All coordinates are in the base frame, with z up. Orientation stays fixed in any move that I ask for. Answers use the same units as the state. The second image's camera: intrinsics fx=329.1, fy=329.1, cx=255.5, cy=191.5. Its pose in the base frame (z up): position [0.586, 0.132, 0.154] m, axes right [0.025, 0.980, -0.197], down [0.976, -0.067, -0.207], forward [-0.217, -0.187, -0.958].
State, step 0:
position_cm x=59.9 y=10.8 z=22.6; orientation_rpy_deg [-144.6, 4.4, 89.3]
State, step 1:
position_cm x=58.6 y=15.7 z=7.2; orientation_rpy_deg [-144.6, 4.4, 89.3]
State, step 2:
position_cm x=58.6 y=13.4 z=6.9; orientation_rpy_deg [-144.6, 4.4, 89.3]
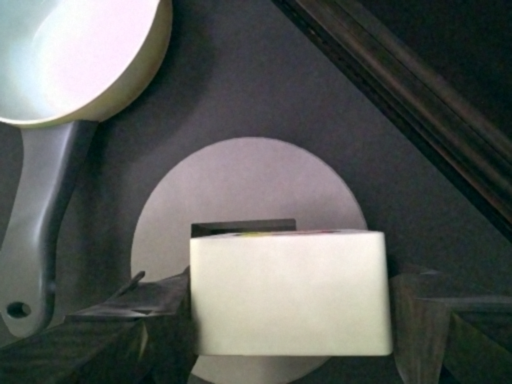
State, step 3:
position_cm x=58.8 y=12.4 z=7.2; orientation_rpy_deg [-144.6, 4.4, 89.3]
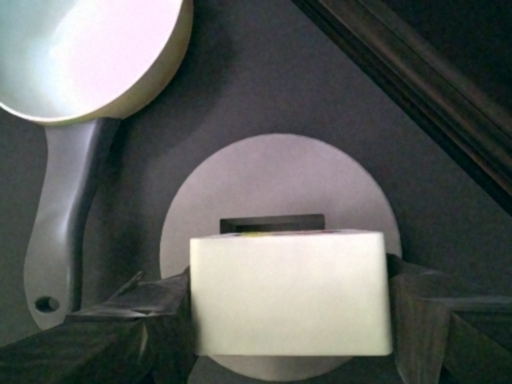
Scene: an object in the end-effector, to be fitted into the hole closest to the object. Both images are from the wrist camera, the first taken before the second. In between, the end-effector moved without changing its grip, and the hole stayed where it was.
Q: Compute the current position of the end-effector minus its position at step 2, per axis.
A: x=0.2 y=-1.0 z=0.3
